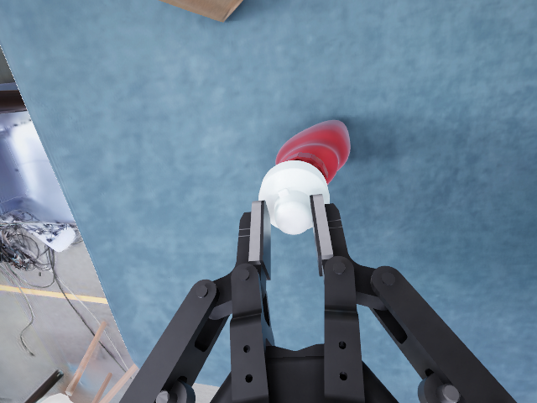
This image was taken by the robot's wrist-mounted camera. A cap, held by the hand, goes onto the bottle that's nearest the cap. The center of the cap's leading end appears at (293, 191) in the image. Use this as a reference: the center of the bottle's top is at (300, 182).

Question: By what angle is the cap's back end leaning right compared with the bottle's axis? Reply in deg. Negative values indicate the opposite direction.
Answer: 9

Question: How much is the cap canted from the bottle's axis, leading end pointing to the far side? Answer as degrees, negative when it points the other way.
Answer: -1

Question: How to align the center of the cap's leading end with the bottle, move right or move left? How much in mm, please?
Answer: 2 mm right

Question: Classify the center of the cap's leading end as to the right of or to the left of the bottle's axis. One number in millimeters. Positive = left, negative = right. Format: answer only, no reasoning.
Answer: 2

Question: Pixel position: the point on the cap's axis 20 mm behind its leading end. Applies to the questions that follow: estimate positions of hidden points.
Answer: (293, 206)

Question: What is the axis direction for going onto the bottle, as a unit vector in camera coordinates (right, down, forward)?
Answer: [0.23, -0.39, 0.89]

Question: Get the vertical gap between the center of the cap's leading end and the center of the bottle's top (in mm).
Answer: 20

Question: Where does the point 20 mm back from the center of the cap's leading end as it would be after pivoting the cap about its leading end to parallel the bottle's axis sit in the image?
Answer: (288, 204)

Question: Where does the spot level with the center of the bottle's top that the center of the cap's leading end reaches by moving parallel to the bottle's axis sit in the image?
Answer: (298, 181)
